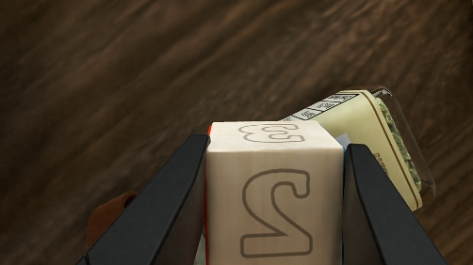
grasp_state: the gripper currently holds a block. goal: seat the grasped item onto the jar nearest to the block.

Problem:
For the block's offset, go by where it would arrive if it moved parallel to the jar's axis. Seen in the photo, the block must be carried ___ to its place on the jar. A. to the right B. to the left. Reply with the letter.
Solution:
A

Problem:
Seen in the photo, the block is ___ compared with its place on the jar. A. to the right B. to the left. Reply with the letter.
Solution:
B

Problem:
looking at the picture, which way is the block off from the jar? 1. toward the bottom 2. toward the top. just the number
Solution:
2

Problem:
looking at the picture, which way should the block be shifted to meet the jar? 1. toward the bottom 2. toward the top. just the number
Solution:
1

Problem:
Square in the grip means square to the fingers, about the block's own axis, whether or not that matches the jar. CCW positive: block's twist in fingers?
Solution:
+4°

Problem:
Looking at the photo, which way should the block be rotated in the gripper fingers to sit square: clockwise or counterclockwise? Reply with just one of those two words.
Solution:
clockwise

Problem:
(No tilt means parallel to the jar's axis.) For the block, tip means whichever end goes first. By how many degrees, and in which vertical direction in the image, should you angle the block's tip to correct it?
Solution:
7° down
